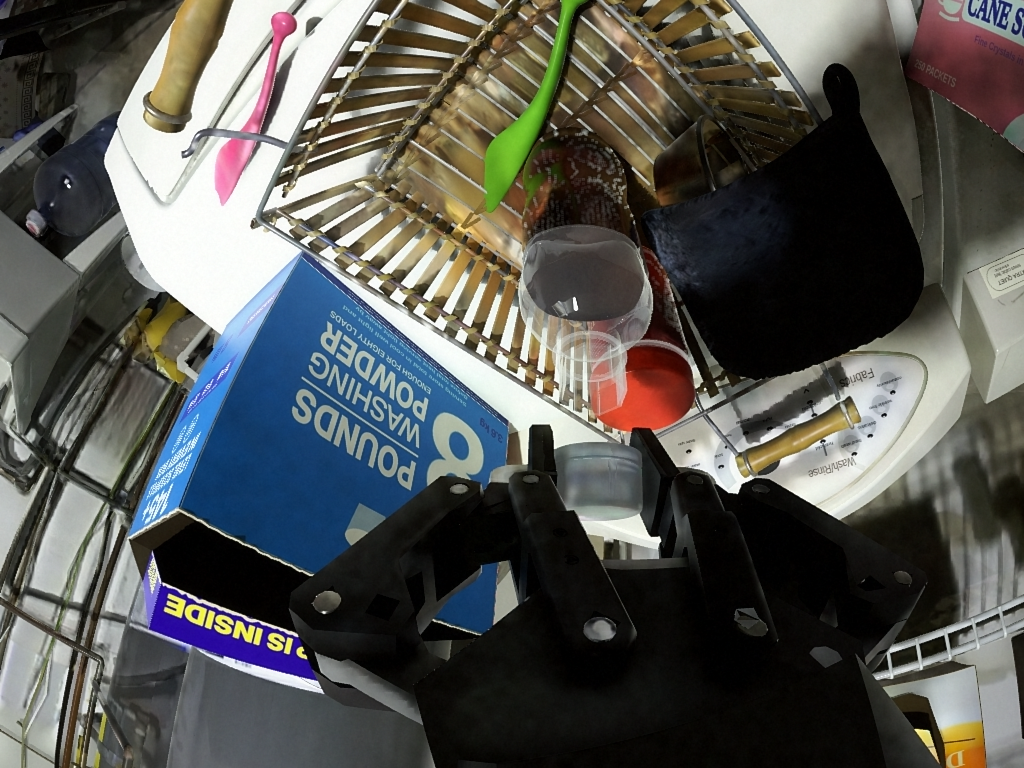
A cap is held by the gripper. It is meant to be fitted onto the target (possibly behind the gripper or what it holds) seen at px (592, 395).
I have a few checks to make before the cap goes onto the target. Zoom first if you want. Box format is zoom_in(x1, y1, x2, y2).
zoom_in(460, 330, 700, 570)
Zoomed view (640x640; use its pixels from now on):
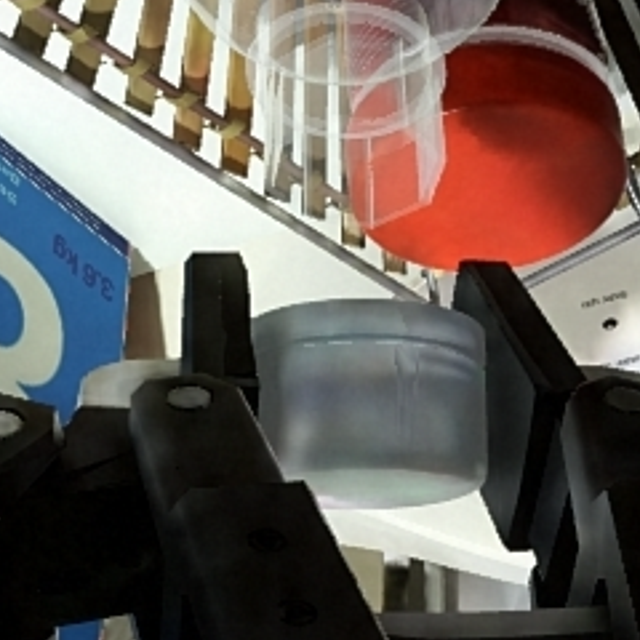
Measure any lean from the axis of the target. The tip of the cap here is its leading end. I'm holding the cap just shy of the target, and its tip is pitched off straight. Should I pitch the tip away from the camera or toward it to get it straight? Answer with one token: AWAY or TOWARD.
AWAY
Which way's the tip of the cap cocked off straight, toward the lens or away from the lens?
Toward
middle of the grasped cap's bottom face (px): [359, 337]
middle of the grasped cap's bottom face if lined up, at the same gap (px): [357, 366]
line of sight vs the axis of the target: 52 degrees
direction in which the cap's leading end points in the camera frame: [0.05, -0.90, 0.43]
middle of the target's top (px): [352, 174]
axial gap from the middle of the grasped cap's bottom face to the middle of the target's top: 31 mm
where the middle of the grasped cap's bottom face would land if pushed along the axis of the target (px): [354, 142]
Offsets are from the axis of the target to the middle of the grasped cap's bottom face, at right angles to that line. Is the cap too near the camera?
Yes
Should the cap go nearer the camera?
No
